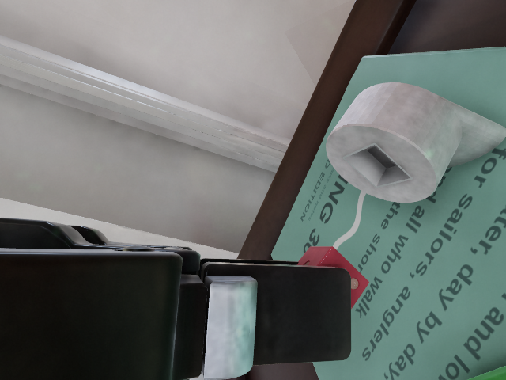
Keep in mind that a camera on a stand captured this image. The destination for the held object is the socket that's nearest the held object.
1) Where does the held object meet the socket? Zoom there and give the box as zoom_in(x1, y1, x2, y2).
zoom_in(250, 60, 480, 290)
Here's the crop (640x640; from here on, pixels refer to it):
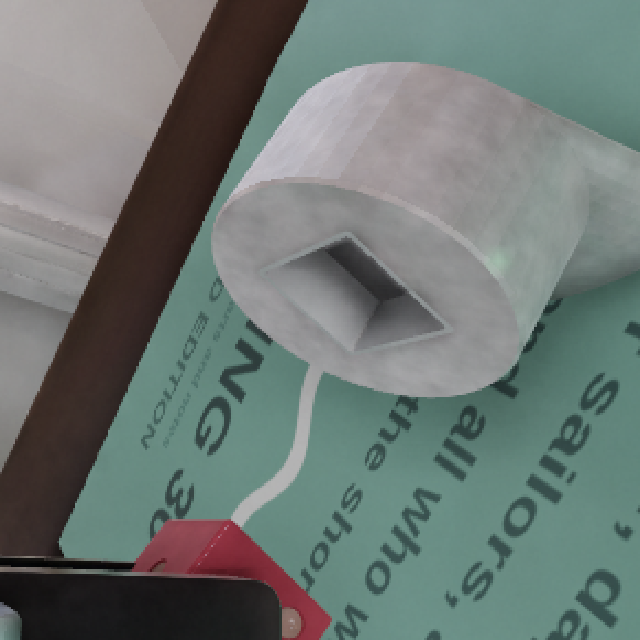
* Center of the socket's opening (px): (349, 299)
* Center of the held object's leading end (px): (245, 564)
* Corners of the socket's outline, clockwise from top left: (263, 273), (347, 235), (447, 328), (350, 352)
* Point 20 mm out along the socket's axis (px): (269, 430)
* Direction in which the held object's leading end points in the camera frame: [0.65, -0.70, 0.30]
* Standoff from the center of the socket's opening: 34.1 mm
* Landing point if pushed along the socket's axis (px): (385, 326)
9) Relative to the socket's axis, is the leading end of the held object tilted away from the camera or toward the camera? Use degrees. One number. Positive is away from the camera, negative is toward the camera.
1
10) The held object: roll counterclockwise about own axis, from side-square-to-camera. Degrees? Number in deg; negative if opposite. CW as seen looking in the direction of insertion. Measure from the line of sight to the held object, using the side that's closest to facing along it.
-24
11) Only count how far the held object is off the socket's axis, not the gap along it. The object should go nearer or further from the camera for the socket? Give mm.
Nearer, 1.8 mm.
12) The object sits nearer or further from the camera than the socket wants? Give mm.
Further, 1.8 mm.
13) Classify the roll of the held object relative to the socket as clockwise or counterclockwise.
Counterclockwise
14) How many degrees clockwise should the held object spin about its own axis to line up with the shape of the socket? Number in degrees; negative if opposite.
3
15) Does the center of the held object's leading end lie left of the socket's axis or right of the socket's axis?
Right
